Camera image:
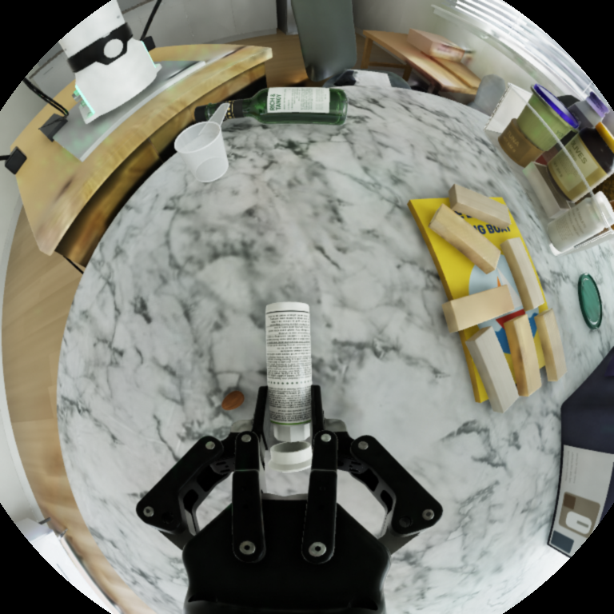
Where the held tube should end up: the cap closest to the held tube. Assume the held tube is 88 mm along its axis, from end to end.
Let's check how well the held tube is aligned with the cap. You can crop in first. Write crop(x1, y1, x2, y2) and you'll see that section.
crop(200, 310, 370, 480)
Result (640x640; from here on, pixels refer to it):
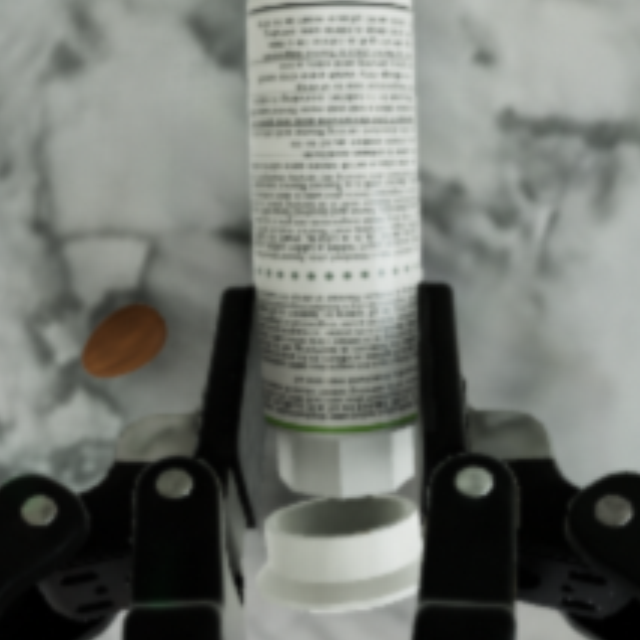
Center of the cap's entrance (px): [340, 515]
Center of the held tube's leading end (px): [346, 476]
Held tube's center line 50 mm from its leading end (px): [334, 200]
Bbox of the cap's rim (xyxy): [274, 496, 406, 536]
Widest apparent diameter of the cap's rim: 133 px
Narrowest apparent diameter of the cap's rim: 38 px
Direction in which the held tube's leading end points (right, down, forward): [0.03, 0.99, -0.16]
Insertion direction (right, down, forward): [0.12, 0.96, -0.25]
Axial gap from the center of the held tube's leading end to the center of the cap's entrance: 10 mm
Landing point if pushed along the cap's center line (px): [353, 527]

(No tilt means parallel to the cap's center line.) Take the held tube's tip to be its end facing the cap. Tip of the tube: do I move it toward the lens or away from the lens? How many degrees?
Toward the lens, 6°

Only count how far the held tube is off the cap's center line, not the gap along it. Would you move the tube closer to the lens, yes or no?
No

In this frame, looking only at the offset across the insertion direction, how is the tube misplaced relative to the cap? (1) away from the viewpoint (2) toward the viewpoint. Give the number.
2

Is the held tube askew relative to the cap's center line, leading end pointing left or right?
Left
